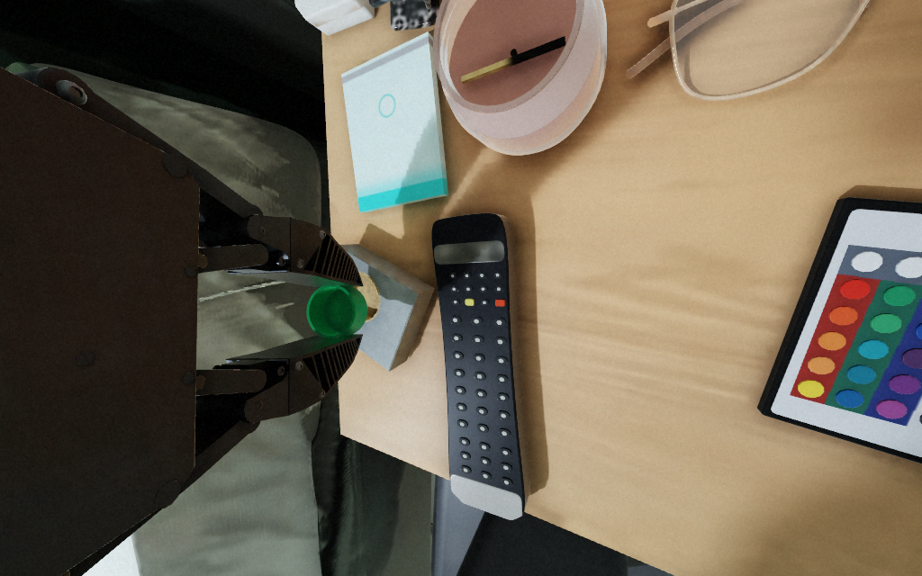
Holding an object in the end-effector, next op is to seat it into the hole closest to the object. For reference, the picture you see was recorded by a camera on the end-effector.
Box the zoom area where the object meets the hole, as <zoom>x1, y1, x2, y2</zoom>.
<zoom>290, 230, 430, 370</zoom>
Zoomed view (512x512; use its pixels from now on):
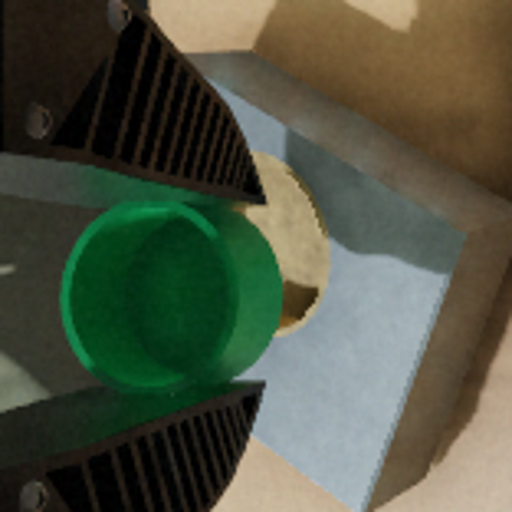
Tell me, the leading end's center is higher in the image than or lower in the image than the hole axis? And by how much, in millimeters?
lower, 5.9 mm
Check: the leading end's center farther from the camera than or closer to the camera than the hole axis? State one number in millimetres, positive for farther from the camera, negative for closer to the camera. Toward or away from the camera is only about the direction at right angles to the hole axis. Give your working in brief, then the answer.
Leading end at [203, 294], hole at [255, 244]
Gap along the axis ≈ 20.6 mm
Pushed straight in, it lands at [289, 269]
Its miss has a component of 26.4 px closer to the camera
Scale that way ≈ 4.05 px/mm
Offset = 26.4 / 4.05 = 6.5 mm
Answer: -6.5
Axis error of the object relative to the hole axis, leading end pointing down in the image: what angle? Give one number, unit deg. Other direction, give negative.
8
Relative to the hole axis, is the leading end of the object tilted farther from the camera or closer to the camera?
farther
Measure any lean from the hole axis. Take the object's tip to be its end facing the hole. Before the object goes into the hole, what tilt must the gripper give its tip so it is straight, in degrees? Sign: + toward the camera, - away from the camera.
+17°
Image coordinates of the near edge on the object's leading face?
[286, 275]
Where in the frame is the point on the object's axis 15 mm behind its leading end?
[148, 297]
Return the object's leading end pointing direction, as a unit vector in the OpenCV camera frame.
[0.19, 0.04, 0.98]
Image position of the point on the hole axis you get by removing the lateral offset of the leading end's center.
[166, 267]
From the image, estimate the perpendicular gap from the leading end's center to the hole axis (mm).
8.8 mm
